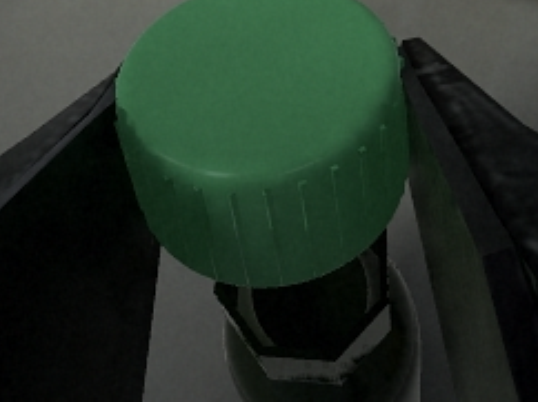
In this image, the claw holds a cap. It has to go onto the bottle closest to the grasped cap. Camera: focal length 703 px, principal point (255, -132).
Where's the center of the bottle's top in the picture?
(301, 257)

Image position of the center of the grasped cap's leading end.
(271, 158)

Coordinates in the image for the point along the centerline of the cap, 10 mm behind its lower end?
(262, 104)

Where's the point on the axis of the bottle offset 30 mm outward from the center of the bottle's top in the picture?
(280, 181)

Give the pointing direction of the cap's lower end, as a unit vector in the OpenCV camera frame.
[0.13, 0.89, 0.44]

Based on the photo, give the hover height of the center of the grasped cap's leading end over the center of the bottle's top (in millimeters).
36.9

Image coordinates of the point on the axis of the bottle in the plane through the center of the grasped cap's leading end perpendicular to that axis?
(275, 158)

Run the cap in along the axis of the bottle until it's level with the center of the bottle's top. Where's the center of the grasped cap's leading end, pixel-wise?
(299, 257)

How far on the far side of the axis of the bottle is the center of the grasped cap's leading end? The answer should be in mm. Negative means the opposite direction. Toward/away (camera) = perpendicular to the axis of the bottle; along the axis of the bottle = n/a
0.2

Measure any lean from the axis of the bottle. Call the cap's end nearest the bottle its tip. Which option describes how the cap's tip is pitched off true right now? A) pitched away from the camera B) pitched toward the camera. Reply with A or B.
B

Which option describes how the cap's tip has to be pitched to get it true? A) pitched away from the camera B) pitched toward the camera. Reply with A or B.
A
